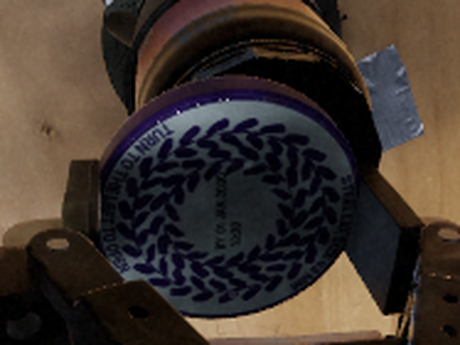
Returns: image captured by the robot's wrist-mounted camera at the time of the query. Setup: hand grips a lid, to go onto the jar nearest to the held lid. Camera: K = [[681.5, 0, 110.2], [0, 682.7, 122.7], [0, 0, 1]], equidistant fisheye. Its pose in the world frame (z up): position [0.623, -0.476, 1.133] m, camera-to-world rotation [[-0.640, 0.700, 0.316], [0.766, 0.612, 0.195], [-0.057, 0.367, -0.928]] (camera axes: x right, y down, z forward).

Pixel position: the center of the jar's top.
[270, 169]

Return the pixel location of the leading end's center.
[224, 196]

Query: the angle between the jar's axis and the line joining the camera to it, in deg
27 degrees

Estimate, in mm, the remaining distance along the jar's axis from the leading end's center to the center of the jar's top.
4.8 mm

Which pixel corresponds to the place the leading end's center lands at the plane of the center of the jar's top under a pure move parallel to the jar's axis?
[222, 188]

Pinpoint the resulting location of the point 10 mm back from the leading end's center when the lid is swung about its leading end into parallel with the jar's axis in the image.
[227, 216]

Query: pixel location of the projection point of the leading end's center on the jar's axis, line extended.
[273, 177]

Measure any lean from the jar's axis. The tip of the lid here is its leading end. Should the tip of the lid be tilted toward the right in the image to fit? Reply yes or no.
yes

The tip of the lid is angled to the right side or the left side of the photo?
It is angled to the left side.

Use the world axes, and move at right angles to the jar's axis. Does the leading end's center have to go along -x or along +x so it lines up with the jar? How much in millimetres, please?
-x, 11.9 mm

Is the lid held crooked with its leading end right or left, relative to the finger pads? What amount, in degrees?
0 degrees

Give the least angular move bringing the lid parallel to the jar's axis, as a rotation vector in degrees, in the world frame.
[6, -1, 0]

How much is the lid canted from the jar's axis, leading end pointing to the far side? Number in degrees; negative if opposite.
-6

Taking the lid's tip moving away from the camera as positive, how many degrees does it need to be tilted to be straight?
6°

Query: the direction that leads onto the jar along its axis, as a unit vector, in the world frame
[0.00, 0.00, -1.00]

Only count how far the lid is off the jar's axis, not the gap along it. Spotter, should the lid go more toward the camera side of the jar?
Yes

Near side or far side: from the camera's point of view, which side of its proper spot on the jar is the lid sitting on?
Far side
